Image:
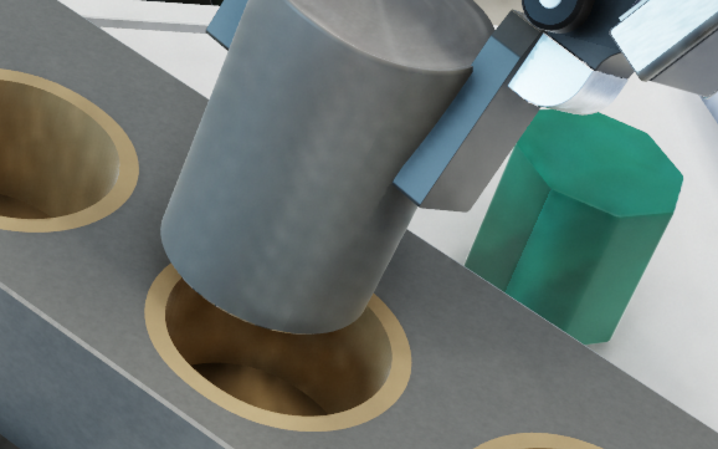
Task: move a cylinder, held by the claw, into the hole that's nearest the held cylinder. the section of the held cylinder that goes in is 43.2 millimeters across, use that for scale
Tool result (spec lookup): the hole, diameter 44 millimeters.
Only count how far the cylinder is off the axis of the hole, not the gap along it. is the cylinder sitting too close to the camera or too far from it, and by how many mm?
too far from the camera, 12.7 mm
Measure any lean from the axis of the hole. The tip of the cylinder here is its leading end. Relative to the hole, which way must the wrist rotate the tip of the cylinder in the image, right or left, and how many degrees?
Right, 4.5 degrees
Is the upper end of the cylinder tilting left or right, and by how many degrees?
Right, 4.5 degrees
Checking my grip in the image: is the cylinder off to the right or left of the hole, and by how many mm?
Left, 7.2 mm
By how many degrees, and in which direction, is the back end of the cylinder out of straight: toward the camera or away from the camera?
4.6°, away from the camera
